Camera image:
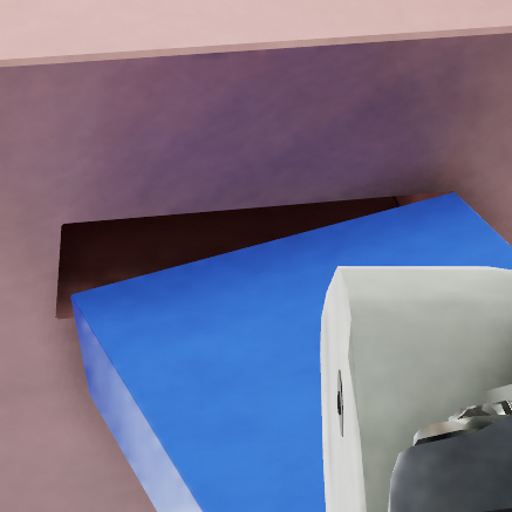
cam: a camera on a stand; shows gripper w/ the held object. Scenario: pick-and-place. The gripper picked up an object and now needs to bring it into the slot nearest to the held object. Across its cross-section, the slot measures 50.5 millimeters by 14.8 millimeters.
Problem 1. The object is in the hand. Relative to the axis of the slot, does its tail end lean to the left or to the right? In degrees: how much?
7 deg right
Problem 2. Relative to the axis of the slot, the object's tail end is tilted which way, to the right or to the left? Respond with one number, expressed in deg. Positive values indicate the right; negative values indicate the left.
7
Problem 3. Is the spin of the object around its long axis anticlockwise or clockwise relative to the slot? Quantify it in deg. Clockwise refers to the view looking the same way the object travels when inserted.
10 deg anticlockwise
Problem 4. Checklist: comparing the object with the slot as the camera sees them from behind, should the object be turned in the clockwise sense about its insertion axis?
Yes
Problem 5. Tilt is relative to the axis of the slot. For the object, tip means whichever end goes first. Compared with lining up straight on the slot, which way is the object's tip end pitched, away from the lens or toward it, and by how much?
Away from the lens, 13°
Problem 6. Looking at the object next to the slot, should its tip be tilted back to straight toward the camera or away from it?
Its tip should be tilted back toward the camera.
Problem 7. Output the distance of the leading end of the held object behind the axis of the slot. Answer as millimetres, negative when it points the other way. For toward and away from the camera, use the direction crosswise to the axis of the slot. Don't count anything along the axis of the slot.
0.5
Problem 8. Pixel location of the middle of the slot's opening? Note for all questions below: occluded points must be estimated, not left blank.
[256, 254]
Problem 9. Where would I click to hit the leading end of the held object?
[273, 292]
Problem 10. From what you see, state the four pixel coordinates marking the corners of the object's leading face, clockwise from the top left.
[69, 293], [455, 190], [468, 291], [89, 395]
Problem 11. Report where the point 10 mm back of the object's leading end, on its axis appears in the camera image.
[299, 324]
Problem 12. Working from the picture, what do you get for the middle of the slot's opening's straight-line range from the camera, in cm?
32.8 cm
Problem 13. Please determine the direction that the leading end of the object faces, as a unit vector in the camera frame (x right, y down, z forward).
[-0.29, -0.36, 0.89]
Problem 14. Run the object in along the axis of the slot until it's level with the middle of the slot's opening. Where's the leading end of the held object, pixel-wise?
[258, 257]
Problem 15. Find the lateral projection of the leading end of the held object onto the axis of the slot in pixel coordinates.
[272, 289]
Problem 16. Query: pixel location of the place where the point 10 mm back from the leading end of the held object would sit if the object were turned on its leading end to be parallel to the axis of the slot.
[296, 343]
